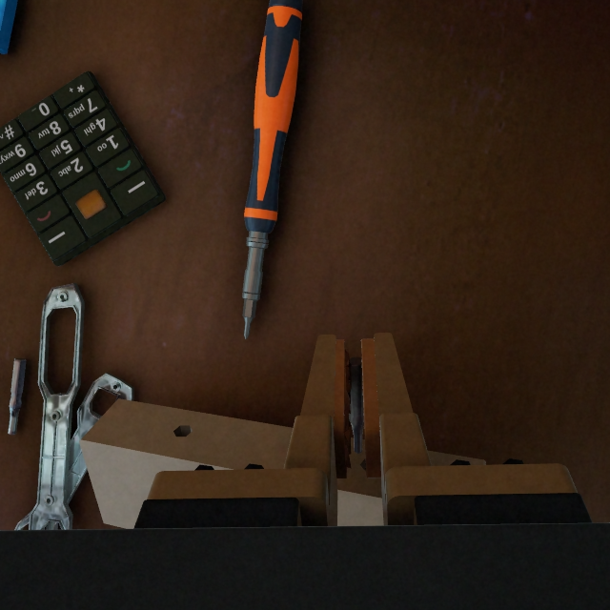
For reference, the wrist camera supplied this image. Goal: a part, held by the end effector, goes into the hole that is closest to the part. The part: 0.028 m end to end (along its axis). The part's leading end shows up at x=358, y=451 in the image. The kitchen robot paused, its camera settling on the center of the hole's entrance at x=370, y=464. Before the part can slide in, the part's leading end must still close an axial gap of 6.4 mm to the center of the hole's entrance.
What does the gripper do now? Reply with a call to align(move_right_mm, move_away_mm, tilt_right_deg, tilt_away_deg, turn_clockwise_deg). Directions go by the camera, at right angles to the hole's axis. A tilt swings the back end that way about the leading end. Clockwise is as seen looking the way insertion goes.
align(3.1, 1.9, 0, -1, 0)
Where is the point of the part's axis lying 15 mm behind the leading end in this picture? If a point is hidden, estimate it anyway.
x=357, y=404
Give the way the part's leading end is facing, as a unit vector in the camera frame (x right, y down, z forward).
[0.06, 0.88, 0.48]
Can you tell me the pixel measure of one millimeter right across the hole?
3.8
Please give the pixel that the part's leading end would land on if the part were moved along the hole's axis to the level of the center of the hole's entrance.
x=359, y=469
